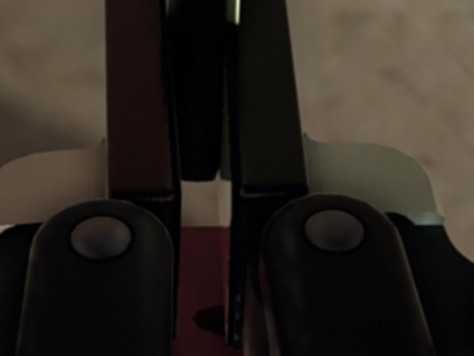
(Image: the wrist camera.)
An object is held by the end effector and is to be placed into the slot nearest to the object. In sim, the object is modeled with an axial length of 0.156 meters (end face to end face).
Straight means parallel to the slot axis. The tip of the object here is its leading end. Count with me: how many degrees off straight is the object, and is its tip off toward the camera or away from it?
6 degrees, away from the camera.
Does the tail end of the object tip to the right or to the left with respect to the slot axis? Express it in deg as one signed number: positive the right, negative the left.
0
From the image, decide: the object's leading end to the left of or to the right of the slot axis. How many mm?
6.4 mm left
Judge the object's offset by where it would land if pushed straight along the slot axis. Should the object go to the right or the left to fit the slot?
It should go to the right.
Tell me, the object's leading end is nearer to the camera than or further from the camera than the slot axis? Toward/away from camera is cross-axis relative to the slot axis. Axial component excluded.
further
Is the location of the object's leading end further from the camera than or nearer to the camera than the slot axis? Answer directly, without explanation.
further
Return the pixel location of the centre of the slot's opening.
(243, 321)
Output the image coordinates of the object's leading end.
(195, 179)
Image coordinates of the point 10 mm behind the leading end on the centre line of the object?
(198, 107)
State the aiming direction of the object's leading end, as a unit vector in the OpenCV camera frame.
[-0.05, 0.82, 0.57]
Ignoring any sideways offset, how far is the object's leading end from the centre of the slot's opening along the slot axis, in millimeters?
18.1 mm
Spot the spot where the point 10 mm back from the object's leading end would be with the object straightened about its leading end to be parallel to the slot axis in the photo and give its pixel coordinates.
(198, 101)
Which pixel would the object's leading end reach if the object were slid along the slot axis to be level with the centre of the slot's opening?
(189, 306)
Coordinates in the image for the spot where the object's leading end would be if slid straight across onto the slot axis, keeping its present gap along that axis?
(252, 194)
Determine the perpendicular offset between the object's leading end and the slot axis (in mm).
6.8
